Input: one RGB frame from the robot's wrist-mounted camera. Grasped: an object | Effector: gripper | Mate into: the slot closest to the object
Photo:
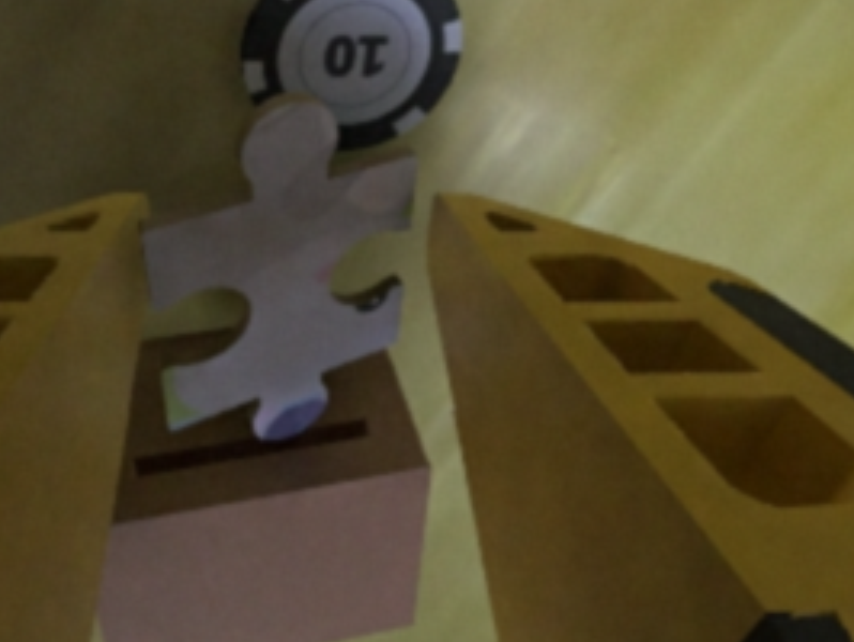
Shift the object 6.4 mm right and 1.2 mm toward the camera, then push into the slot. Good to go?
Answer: No. That move goes the wrong way. Tilt the object's rear end 3 degrees away from the camera, pivoting on its leading end. Turn it 13 degrees clockwise, as seen from its rear end. Move the object 6.4 mm left and 1.2 mm toward the camera. Then slide it straight in.

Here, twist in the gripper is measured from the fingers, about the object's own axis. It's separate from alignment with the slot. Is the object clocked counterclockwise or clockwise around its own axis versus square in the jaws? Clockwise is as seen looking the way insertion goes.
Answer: Counterclockwise
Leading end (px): (288, 429)
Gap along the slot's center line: 2.4 mm
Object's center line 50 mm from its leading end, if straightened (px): (283, 205)
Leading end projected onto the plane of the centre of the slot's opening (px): (288, 438)
